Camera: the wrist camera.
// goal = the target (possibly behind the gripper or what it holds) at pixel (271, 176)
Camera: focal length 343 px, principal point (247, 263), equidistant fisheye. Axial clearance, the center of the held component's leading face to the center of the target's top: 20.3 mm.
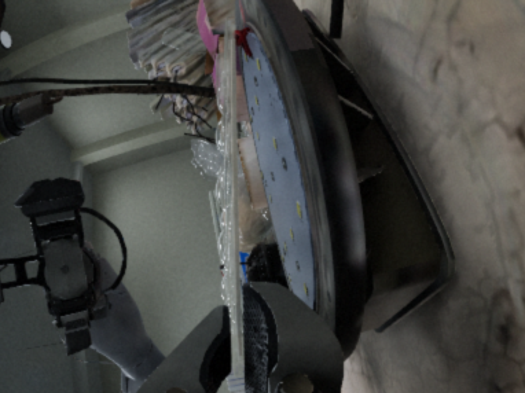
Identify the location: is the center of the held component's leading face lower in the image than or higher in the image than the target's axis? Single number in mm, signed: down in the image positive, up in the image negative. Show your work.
Leading end at (238, 197), target at (271, 176)
Gap along the axis ≈ 20.3 mm
Pushed straight on, it lands at (272, 189)
Its miss has a component of 12.8 px down in the image
Scale that way ≈ 1.78 px/mm
Offset = 12.8 / 1.78 = 7.2 mm
Final answer: 7.2
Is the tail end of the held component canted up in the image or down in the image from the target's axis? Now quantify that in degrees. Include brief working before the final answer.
Leading end at (238, 197)
10 mm back along its center line: (220, 197)
If it were straight, that would be at (221, 201)
The difference has a component of 3.4 px up in the image
At about 1.73 px/mm, that's 3.4 / 1.73 = 2.0 mm
Its tail end leans asin(2.0 / 10) = 12° that way, so its leading end points down in the image
Final answer: up, 12°
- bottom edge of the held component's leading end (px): (242, 355)
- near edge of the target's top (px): (295, 167)
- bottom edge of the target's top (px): (299, 309)
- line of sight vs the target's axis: 84°
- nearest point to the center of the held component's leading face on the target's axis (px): (235, 184)
